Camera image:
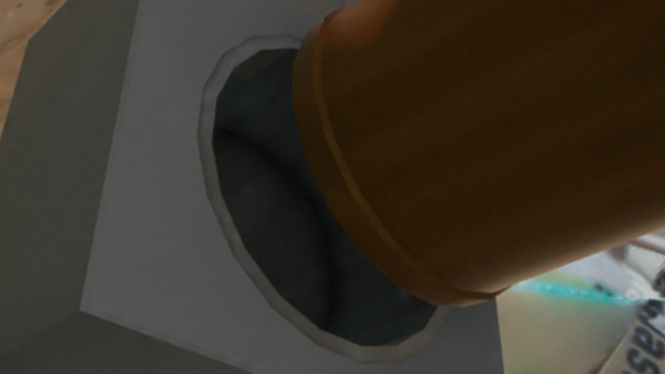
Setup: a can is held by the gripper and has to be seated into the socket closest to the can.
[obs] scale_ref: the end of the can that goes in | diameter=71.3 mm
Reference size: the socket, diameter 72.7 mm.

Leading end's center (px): x=403, y=157
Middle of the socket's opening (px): x=341, y=188
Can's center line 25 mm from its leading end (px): x=496, y=107
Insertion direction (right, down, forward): [-0.66, 0.41, 0.62]
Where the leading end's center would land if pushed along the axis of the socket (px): x=360, y=180
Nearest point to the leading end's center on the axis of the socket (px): x=385, y=164
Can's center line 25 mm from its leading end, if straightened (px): x=495, y=106
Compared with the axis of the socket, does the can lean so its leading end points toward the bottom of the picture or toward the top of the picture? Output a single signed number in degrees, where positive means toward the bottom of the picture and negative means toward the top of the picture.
-0.5
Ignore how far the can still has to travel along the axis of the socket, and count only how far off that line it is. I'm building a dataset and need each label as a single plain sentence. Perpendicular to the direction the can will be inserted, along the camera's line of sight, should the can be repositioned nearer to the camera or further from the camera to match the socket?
It should be repositioned nearer to the camera.
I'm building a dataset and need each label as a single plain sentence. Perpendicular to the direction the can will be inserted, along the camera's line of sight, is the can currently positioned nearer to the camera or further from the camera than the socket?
It is positioned further from the camera.
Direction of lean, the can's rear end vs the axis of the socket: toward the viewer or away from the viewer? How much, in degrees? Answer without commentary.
Away, 1.1 degrees
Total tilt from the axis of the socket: 1.2 degrees
